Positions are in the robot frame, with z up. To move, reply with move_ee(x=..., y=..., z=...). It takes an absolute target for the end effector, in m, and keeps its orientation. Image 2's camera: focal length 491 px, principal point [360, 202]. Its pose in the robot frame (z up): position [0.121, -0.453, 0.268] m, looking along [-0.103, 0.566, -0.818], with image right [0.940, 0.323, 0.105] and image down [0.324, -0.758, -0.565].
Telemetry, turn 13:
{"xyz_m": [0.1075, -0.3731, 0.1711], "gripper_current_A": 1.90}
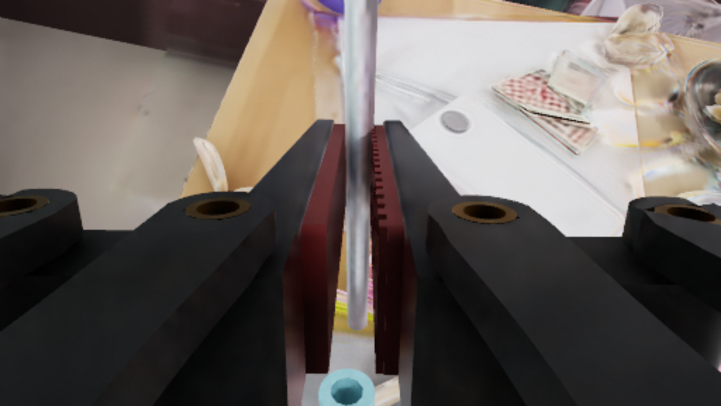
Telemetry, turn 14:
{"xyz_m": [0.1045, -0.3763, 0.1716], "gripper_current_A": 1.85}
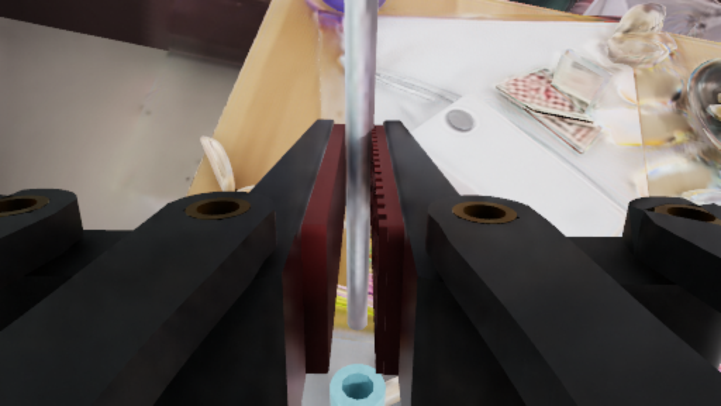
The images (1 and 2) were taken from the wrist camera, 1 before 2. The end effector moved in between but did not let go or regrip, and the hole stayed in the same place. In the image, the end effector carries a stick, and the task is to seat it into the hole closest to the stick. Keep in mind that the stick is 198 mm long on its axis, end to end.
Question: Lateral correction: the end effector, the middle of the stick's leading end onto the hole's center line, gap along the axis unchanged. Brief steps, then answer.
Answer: Now at [0.1045, -0.3763, 0.1716]
Move by [0.0015, -0.0045, 0.0021]
x: 0.1045 + 0.0015 = 0.1060
y: -0.3763 - 0.0045 = -0.3808
z: 0.1716 + 0.0021 = 0.1737
Final answer: move_ee(x=0.1060, y=-0.3808, z=0.1737)
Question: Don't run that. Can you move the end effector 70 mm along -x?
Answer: move_ee(x=0.0345, y=-0.3763, z=0.1716)
